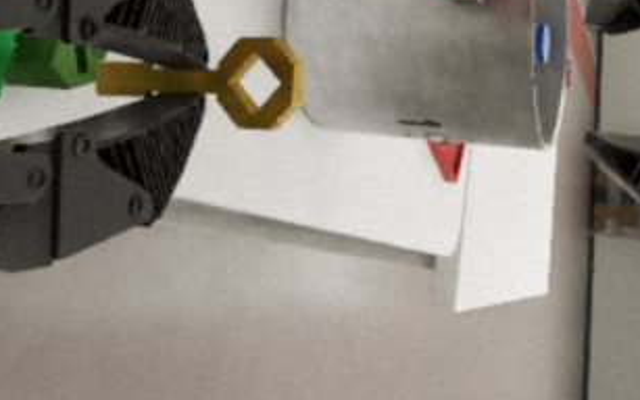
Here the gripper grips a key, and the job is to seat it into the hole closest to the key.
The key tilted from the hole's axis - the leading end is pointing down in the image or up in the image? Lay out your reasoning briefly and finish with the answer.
Leading end at [97, 78]
50 mm back along its center line: [224, 81]
If it were straight, that would be at [225, 86]
The difference has a component of 4.6 px up in the image
At about 3.45 px/mm, that's 4.6 / 3.45 = 1.3 mm
Its rear end leans asin(1.3 / 50) = 1° that way, so its leading end points down in the image
Final answer: down
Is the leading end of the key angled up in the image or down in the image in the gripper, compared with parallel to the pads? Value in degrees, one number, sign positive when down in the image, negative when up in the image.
0
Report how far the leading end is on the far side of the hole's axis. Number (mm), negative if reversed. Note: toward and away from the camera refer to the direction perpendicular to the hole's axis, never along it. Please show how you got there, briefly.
Leading end at [97, 78], hole at [81, 56]
Gap along the axis ≈ 10.9 mm
Pushed straight in, it lands at [72, 76]
Its miss has a component of 7.0 px towards the camera
Scale that way ≈ 2.53 px/mm
Offset = 7.0 / 2.53 = 2.8 mm
Final answer: -2.8
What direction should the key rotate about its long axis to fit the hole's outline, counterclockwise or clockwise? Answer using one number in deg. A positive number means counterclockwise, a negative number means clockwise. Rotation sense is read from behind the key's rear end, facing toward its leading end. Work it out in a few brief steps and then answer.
Across its leading end, its midline runs from [96, 93] to [97, 62]
Matched to the hole, that would run from [99, 93] to [94, 62]
So it's rolled about 13° clockwise
Final answer: 13
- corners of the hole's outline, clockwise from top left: [73, 40], [84, 38], [88, 72], [78, 75]
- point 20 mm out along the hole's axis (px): [127, 58]
